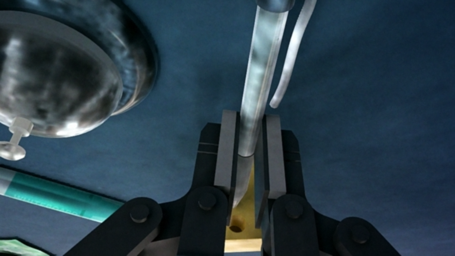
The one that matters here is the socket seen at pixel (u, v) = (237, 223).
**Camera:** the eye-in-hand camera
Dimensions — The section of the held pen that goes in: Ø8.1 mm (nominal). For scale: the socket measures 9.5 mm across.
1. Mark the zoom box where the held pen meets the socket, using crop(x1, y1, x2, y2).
crop(170, 150, 270, 250)
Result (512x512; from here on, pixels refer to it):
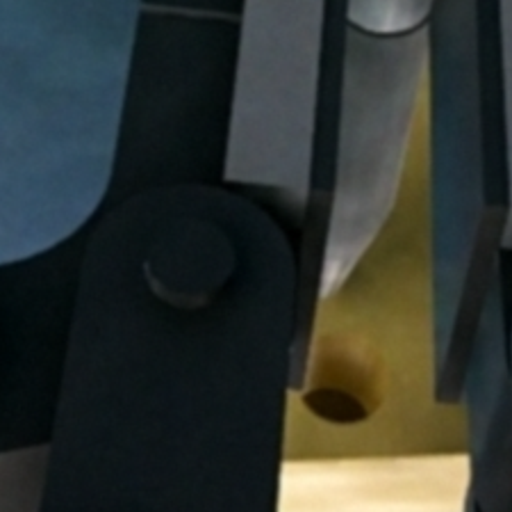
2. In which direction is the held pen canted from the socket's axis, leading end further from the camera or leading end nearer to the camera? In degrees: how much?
nearer, 2°
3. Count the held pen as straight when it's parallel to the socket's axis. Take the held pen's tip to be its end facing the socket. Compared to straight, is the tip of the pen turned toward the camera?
Yes
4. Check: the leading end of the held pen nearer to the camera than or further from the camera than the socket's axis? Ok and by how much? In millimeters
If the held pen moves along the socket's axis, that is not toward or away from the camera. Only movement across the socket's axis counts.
further, 8 mm
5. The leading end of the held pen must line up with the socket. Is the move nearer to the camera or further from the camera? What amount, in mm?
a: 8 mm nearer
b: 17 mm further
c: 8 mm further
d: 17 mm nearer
a
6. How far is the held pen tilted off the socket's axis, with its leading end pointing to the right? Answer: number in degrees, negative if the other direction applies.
0
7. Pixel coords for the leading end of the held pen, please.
(324, 285)
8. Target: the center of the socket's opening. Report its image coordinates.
(342, 377)
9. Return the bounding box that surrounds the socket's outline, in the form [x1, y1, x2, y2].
[295, 332, 389, 423]
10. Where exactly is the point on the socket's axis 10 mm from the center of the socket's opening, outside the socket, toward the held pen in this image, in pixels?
(352, 340)
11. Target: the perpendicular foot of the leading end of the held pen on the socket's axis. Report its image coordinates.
(344, 368)
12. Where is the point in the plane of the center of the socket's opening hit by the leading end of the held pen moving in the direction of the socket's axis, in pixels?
(322, 294)
